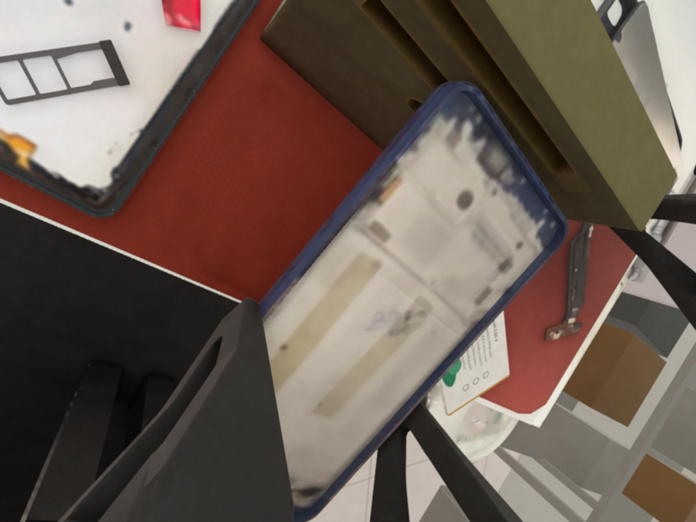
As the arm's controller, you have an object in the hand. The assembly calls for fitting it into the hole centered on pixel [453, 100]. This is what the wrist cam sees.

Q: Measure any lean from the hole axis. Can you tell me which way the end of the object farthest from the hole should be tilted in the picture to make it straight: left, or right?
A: Right
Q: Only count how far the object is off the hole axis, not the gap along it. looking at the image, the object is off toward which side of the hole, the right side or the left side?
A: the right side
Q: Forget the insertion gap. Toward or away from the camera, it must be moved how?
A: Toward the camera
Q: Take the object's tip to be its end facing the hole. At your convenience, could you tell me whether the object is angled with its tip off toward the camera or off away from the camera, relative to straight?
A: Toward
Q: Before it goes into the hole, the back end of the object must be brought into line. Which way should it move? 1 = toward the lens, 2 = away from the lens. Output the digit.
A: 1
